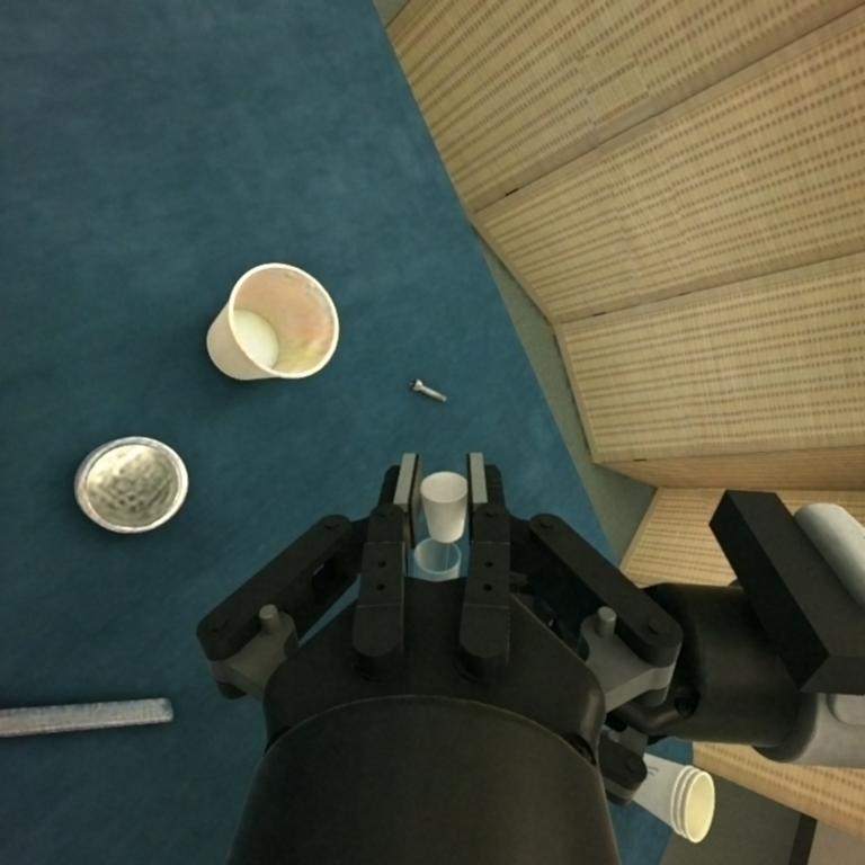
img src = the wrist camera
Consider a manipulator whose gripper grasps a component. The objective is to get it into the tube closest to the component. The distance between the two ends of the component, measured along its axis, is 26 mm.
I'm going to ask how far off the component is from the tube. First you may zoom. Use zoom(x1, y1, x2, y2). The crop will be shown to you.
zoom(370, 450, 510, 590)
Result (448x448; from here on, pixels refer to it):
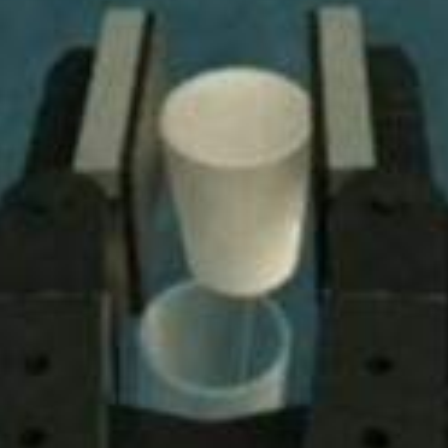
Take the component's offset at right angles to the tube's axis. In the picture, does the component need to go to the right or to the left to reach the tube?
It needs to go to the left.
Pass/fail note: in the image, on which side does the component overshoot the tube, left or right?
Right
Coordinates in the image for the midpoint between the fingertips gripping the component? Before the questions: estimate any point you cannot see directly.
[233, 96]
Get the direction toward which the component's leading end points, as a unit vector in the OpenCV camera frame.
[0.04, 0.84, 0.54]
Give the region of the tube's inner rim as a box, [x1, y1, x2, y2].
[147, 282, 281, 385]
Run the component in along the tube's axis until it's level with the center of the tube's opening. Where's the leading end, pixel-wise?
[239, 288]
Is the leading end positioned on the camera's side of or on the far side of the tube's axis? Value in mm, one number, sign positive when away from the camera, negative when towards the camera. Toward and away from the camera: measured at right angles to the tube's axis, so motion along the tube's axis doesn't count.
9
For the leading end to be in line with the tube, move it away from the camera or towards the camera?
towards
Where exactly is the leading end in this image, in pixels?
[242, 259]
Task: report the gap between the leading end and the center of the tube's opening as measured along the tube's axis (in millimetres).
6 mm
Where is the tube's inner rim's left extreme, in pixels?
[147, 326]
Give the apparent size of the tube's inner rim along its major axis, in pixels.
134 px
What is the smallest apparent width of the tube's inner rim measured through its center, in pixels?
102 px
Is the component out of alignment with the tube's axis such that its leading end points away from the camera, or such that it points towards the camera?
towards
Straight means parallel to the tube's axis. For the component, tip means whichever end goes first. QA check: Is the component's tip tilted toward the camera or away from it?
The tip is tilted 2° toward the camera.
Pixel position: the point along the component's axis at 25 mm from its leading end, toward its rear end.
[237, 121]
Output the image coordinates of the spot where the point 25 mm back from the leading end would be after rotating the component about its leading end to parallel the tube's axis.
[254, 127]
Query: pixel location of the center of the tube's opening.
[214, 332]
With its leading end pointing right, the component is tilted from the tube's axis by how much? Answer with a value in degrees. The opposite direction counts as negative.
5
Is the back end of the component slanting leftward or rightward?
It slants leftward.
